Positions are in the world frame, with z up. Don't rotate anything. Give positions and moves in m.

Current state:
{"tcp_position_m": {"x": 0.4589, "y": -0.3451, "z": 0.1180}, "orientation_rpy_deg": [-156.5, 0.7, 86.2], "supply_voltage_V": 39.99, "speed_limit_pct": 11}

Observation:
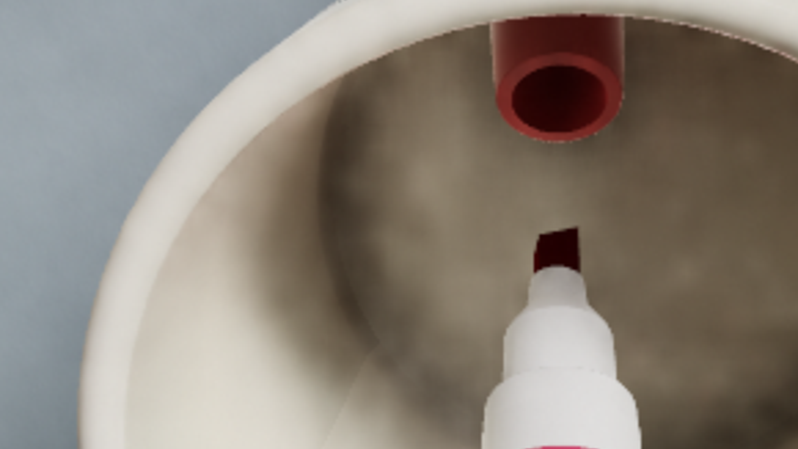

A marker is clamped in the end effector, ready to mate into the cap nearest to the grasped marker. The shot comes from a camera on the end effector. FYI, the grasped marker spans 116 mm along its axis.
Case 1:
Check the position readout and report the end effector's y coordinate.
-0.3451
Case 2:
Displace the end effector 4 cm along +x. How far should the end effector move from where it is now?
{"x": 0.0400, "y": 0.0000, "z": 0.0000}
